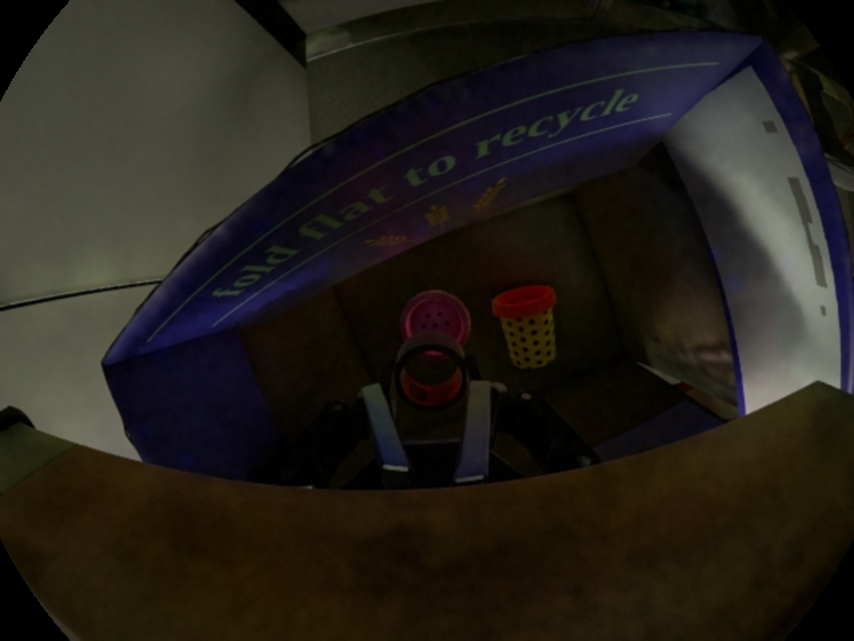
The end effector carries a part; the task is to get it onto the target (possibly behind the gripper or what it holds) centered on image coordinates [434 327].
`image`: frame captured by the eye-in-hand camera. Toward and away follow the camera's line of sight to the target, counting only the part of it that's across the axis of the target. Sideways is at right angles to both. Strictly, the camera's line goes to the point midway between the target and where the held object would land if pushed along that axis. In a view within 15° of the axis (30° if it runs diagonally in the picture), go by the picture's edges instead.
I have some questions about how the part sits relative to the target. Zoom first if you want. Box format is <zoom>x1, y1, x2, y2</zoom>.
<zoom>350, 240, 550, 440</zoom>
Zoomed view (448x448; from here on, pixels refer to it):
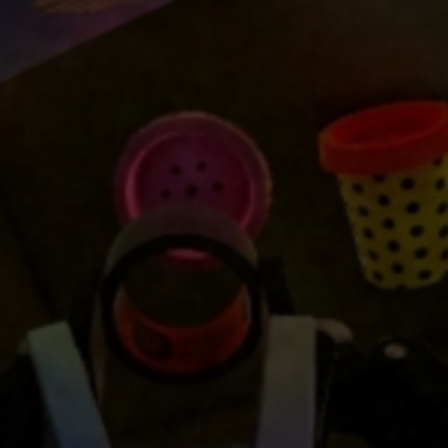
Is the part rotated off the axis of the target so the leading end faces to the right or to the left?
left
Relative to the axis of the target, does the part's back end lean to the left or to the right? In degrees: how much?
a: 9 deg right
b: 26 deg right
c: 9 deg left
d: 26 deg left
a
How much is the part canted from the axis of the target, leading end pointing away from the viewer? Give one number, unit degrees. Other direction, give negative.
-3
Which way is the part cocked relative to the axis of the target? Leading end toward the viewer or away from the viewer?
toward
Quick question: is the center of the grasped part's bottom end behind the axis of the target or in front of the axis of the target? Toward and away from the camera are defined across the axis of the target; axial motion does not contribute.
behind
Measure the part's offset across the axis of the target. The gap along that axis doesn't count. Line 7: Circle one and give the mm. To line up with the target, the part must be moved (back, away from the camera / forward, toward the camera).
Forward, toward the camera, 19.0 mm
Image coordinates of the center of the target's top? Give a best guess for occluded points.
(189, 195)
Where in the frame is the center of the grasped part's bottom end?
(182, 274)
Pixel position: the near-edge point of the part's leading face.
(213, 207)
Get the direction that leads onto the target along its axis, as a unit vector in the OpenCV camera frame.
[0.13, -0.18, 0.98]
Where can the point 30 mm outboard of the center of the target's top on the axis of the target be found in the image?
(177, 217)
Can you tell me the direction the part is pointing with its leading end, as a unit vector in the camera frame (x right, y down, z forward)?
[0.01, -0.29, 0.96]
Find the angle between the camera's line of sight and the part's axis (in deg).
24 deg
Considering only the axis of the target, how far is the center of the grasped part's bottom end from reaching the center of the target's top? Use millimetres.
Unclear when looking along the axis: about 7 to 32 mm. A look from the side would help.
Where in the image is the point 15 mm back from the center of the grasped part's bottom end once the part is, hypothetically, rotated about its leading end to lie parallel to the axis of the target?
(176, 290)
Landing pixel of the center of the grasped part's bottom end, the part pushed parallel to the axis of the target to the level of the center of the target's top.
(188, 258)
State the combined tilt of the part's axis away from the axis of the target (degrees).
9 deg
